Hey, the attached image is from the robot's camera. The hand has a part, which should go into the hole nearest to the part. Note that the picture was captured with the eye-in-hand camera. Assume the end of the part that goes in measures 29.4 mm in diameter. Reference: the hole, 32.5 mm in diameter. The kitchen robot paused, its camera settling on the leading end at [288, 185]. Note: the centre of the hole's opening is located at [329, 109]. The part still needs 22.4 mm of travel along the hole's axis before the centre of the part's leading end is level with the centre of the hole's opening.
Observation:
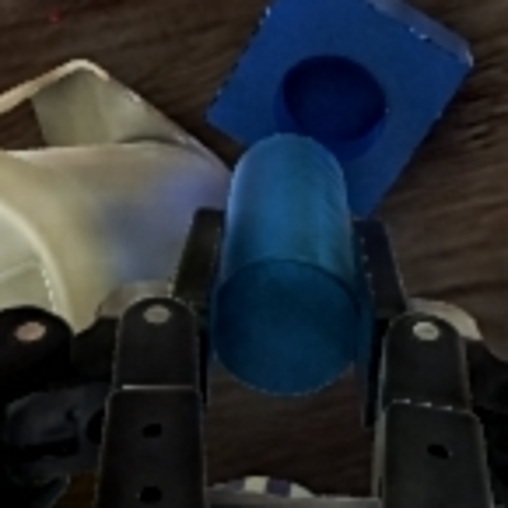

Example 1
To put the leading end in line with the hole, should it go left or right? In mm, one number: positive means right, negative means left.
3.9
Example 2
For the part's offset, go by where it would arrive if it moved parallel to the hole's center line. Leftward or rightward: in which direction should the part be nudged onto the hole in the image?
Rightward
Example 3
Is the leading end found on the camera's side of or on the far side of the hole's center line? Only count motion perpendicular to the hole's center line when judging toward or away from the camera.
Far side
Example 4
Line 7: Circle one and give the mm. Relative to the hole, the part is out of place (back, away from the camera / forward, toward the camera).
Back, away from the camera, 15.5 mm
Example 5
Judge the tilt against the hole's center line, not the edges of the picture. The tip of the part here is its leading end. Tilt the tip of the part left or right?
Right
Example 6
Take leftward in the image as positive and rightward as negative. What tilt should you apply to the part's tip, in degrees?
-8.3°
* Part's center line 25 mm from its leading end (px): [287, 234]
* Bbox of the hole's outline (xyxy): [273, 54, 386, 163]
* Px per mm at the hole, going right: 3.5
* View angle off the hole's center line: 19.9 degrees
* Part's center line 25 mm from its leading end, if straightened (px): [271, 230]
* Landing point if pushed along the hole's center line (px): [300, 152]
